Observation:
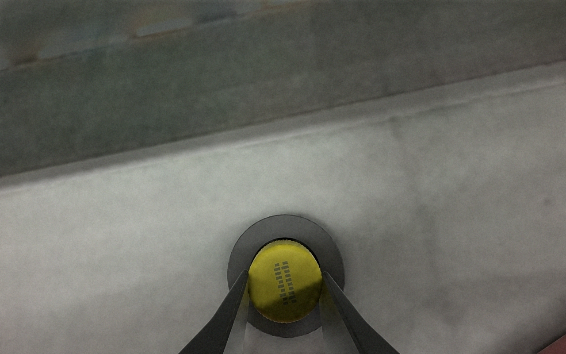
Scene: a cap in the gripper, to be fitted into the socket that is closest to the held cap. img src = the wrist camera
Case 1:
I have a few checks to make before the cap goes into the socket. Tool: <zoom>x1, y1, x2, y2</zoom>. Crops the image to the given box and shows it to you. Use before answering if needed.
<zoom>220, 210, 350, 340</zoom>
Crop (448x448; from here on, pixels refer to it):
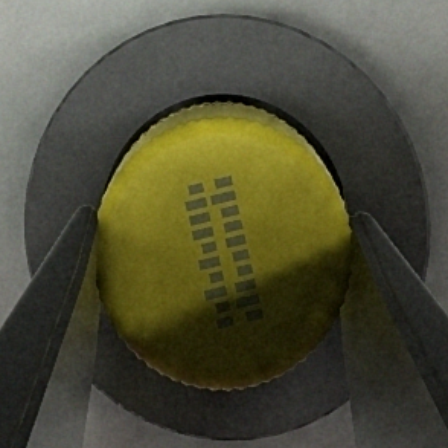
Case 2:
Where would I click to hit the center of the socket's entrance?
(223, 221)
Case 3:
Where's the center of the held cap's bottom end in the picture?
(221, 219)
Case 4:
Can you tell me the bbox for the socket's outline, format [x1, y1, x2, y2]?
[101, 94, 347, 353]
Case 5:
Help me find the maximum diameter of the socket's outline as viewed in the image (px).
261
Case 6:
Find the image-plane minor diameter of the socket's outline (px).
246
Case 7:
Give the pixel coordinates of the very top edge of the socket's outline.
(223, 93)
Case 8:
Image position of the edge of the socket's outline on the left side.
(100, 219)
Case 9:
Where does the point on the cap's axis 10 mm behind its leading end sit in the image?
(222, 235)
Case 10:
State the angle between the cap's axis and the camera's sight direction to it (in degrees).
11
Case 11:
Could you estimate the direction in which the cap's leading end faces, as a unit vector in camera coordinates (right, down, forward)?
[0.00, 0.14, 0.99]
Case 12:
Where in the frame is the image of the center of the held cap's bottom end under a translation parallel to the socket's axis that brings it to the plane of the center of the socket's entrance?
(222, 216)
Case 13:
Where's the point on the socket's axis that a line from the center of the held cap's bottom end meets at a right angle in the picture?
(222, 223)
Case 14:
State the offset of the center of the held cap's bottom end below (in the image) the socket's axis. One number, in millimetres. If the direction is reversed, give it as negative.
-0.6
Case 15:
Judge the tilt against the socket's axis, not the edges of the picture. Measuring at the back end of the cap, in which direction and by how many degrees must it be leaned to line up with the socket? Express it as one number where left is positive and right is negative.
+5°
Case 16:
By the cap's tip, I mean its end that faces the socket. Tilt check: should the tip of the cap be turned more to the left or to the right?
right
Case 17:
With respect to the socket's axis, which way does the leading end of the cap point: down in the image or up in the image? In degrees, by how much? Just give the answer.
0°
